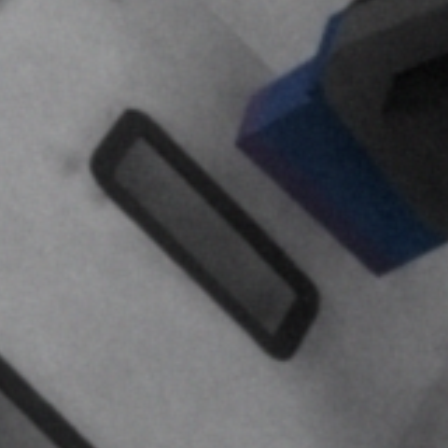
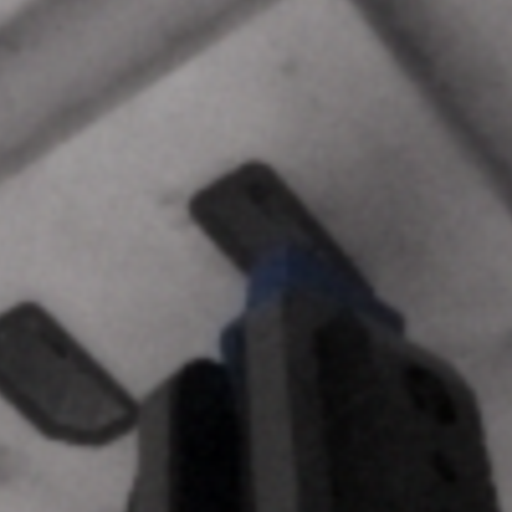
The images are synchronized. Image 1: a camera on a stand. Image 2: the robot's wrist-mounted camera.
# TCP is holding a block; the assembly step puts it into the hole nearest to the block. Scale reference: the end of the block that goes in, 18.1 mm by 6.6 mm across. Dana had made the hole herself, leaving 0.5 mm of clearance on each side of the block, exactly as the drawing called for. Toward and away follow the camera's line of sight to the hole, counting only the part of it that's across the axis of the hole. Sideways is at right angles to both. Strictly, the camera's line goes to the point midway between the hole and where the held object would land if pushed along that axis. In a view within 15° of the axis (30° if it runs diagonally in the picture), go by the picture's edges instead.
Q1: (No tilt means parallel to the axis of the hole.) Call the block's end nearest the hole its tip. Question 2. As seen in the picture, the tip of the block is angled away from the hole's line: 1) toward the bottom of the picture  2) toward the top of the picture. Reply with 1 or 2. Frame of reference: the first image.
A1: 2
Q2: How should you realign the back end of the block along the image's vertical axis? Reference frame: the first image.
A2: Tilt it up
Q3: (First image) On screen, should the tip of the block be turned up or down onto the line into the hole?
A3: down
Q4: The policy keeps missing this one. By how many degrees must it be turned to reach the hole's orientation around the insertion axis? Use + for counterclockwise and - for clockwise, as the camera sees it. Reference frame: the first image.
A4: -12°
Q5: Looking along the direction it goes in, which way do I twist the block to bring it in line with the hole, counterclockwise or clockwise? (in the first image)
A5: Twist it 12° clockwise.
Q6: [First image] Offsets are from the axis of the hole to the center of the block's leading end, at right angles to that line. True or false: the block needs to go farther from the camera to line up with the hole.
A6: False
